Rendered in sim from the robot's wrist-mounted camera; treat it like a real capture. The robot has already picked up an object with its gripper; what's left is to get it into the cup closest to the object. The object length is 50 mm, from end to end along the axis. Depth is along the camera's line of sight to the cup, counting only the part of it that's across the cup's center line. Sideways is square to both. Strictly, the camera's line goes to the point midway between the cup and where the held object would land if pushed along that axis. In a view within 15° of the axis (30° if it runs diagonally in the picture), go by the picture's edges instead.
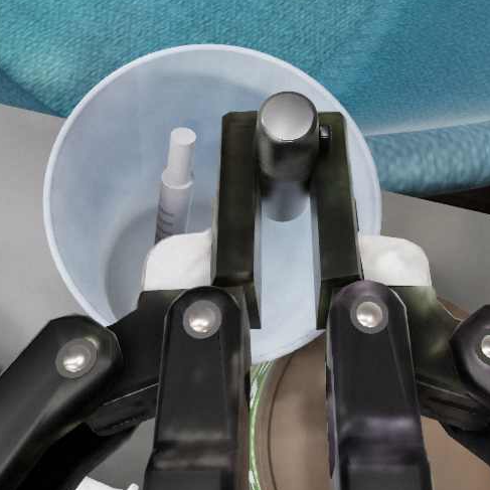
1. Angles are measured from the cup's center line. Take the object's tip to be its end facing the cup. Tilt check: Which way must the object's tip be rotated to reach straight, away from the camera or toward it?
The tip must be rotated 7° toward the camera.
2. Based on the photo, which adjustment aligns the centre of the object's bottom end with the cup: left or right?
left
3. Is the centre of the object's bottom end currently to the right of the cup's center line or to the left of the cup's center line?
right
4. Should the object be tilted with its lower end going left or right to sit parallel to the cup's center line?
left
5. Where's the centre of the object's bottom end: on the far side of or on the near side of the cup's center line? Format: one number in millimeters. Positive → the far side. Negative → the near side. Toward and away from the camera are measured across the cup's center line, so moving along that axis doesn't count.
-3
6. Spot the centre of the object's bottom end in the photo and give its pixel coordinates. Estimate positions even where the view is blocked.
[282, 196]
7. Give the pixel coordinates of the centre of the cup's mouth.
[222, 192]
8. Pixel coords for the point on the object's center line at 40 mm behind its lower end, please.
[286, 136]
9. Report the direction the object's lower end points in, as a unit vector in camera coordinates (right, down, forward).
[-0.05, 0.31, 0.95]
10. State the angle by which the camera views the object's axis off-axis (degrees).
15°
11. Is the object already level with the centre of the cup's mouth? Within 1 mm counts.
no
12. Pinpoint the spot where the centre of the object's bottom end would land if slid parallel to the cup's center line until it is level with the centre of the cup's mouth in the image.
[261, 225]
